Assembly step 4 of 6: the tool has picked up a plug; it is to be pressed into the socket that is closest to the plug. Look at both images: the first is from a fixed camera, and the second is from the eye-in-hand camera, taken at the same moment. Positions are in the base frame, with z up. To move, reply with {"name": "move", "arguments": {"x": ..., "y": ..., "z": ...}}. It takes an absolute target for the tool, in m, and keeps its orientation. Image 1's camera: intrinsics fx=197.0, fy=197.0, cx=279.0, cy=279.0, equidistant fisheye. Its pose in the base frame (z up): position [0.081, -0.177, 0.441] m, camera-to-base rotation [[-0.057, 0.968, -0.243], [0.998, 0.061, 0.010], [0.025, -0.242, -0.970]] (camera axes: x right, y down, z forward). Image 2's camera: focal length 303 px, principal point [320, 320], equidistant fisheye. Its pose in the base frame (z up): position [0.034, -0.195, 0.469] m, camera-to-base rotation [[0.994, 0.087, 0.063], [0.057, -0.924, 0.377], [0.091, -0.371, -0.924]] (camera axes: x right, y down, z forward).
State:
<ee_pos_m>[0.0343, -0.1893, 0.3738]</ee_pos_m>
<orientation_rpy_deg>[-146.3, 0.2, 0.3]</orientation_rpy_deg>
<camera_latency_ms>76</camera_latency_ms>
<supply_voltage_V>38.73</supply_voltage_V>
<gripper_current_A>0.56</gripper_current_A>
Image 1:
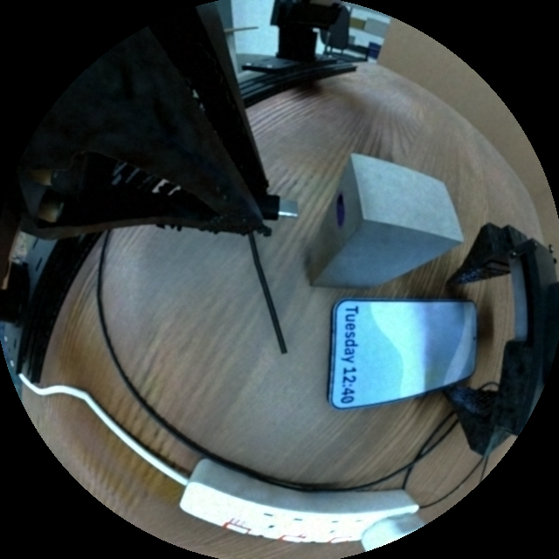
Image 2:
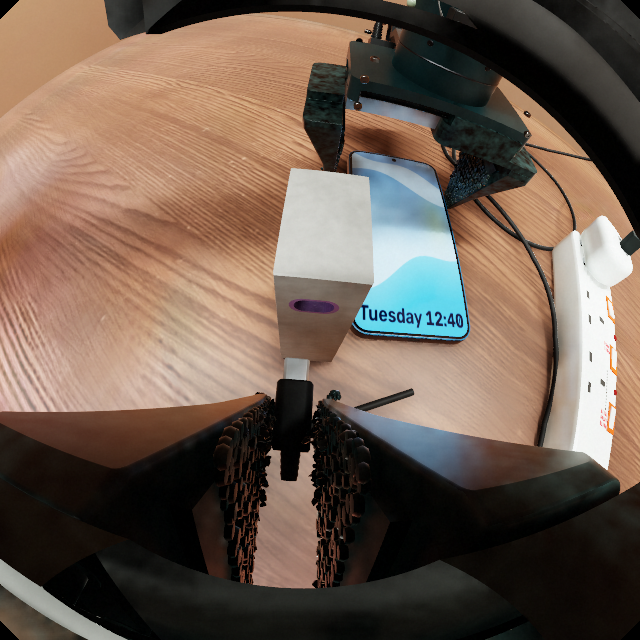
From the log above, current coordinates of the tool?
[0.0343, -0.1893, 0.3738]
